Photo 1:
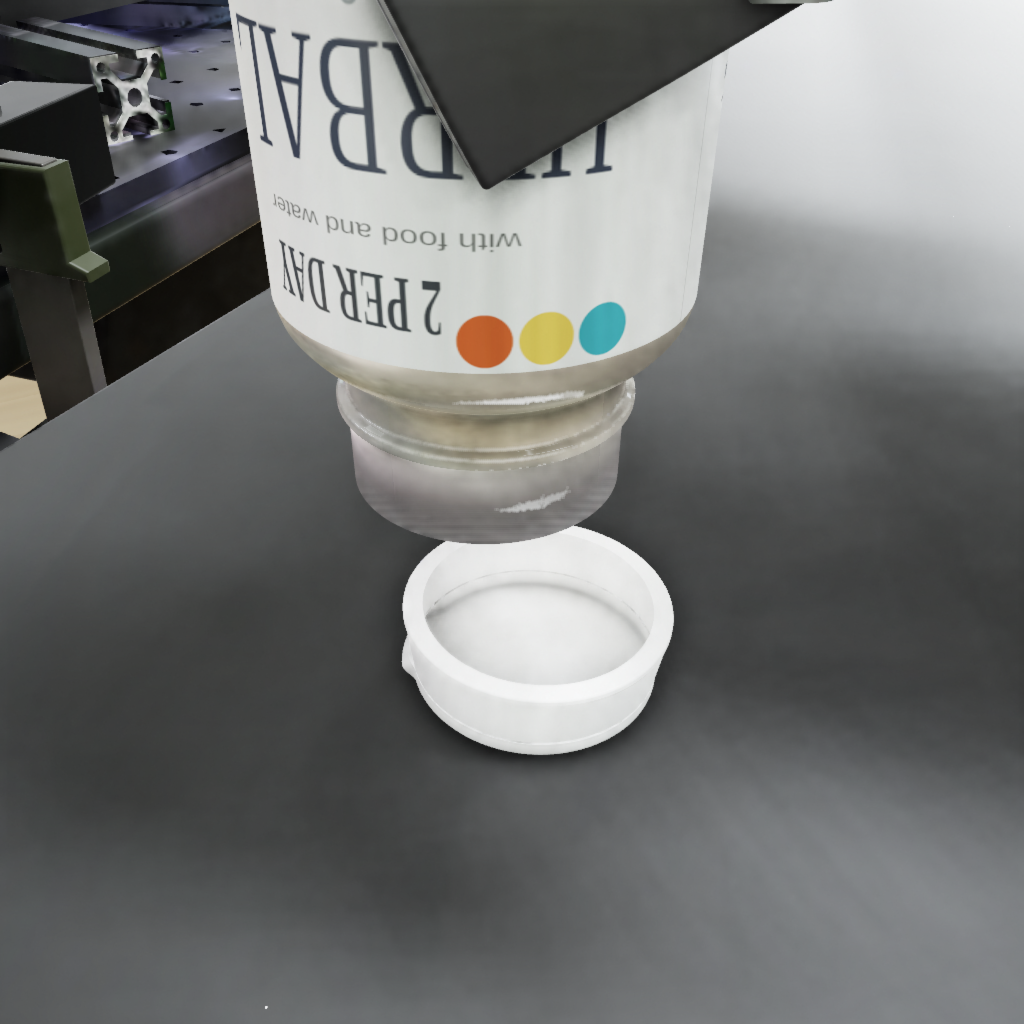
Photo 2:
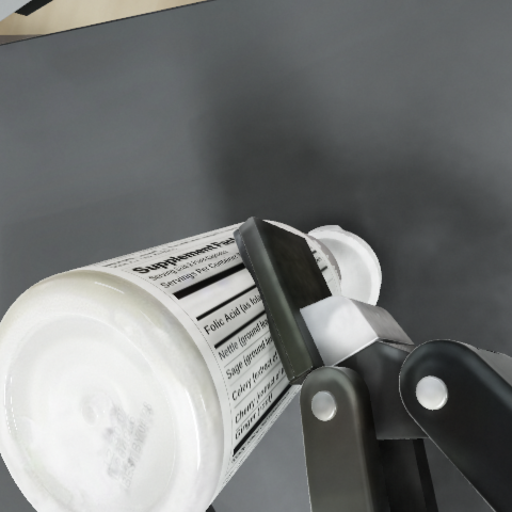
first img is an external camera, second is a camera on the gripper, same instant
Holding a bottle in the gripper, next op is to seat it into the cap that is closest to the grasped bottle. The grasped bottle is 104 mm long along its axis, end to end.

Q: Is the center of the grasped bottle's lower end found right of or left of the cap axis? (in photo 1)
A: Left
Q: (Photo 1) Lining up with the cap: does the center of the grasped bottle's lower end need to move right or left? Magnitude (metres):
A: Right, 0.0084 m
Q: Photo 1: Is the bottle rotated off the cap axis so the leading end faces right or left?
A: Right
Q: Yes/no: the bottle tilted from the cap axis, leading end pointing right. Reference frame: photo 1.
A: Yes
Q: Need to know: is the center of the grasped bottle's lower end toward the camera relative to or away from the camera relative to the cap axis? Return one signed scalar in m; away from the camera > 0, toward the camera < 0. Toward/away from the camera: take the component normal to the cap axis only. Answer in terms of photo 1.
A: -0.0021
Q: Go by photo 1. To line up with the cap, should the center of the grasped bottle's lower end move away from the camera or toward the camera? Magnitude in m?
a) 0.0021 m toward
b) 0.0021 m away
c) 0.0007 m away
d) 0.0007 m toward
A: b
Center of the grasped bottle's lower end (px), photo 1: (486, 463)
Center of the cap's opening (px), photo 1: (538, 600)
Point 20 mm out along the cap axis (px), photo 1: (546, 493)
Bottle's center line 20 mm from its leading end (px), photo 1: (485, 327)
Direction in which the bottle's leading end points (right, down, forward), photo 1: [-0.01, 0.81, 0.59]
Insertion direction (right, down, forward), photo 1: [-0.04, 0.81, 0.59]
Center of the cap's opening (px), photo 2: (327, 281)
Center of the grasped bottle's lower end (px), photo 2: (294, 280)
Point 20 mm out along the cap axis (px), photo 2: (313, 295)
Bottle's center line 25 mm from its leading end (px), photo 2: (266, 298)
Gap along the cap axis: 0.0257 m
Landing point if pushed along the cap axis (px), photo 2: (314, 263)
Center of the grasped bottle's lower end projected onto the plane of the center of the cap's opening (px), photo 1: (482, 606)
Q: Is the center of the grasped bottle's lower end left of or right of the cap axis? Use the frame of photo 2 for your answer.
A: Left
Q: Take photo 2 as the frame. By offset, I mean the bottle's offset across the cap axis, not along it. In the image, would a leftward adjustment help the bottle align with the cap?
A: No
